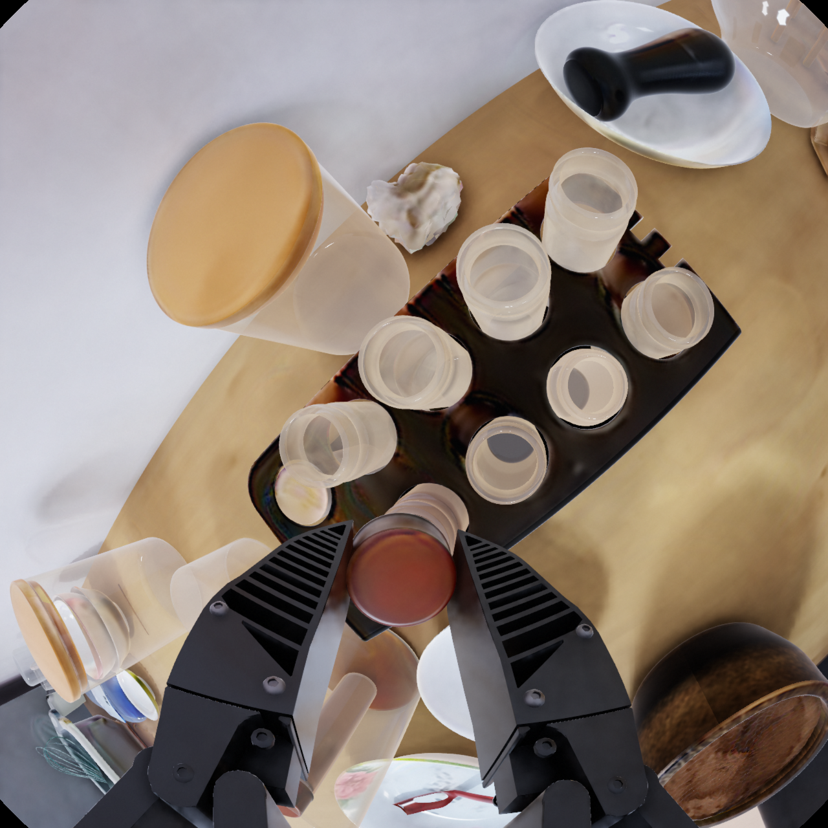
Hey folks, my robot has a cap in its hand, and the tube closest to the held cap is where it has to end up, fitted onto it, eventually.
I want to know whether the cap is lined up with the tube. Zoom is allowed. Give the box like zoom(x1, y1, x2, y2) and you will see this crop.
zoom(310, 470, 470, 630)
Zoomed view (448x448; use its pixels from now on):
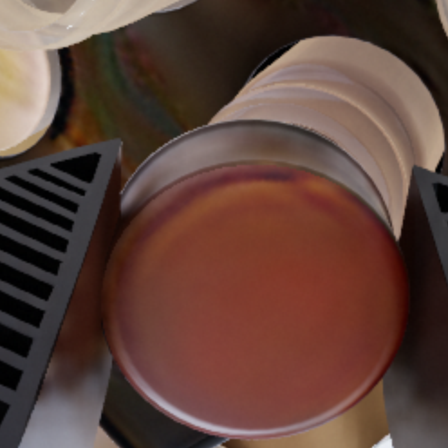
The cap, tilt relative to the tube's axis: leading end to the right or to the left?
left
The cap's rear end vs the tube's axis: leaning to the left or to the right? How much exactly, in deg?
19° right
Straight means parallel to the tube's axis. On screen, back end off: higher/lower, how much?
Higher, 3°
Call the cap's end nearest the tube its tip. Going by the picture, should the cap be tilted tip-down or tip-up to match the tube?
tip-up
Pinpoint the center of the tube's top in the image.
(282, 210)
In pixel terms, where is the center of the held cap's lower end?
(250, 255)
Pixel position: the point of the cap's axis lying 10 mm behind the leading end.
(253, 291)
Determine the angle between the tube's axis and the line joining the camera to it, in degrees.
27
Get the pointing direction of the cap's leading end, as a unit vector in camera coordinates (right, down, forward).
[-0.07, 0.01, 1.00]
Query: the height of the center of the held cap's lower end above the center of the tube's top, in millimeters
12.8
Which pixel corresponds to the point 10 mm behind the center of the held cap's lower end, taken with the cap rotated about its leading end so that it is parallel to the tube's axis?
(220, 293)
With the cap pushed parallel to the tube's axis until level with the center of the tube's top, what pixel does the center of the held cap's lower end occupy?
(283, 213)
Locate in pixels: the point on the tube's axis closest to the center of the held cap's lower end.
(248, 251)
